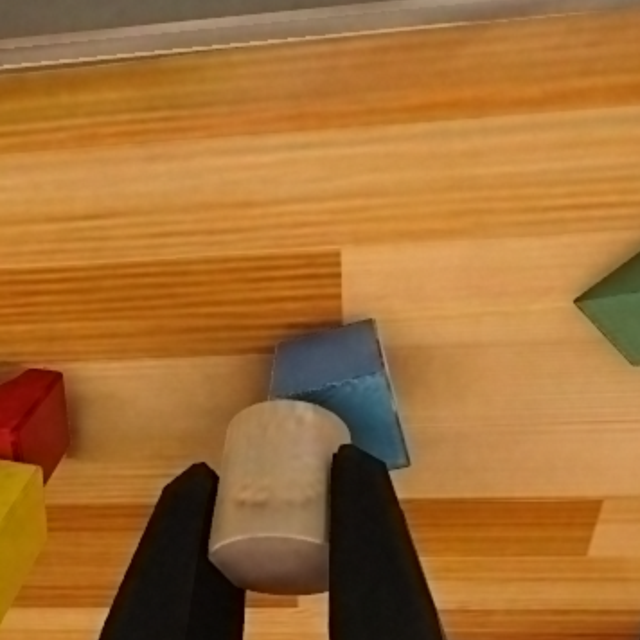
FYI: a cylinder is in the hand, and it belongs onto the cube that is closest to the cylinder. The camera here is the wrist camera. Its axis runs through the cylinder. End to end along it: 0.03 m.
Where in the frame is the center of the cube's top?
x=341, y=435
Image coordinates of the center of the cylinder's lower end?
x=288, y=436
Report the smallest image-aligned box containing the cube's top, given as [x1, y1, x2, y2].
[265, 371, 413, 489]
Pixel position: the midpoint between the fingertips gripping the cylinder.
x=286, y=484
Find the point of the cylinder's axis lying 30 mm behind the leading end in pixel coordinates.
x=280, y=567
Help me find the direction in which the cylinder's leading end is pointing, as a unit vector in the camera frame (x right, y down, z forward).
[0.06, -0.68, 0.73]
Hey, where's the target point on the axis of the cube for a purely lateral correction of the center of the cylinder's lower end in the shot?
x=342, y=448
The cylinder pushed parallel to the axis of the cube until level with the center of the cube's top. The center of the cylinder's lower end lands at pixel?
x=289, y=423
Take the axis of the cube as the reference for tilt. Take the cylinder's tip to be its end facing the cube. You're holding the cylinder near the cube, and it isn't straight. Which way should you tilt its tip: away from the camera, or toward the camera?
away
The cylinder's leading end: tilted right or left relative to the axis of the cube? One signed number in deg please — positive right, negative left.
1.1
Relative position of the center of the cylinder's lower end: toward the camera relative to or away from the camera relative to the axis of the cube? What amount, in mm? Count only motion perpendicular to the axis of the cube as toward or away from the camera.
toward, 3.5 mm
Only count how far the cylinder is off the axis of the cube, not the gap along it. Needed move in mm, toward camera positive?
-3.5 mm
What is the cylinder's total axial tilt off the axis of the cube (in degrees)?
15.1 deg
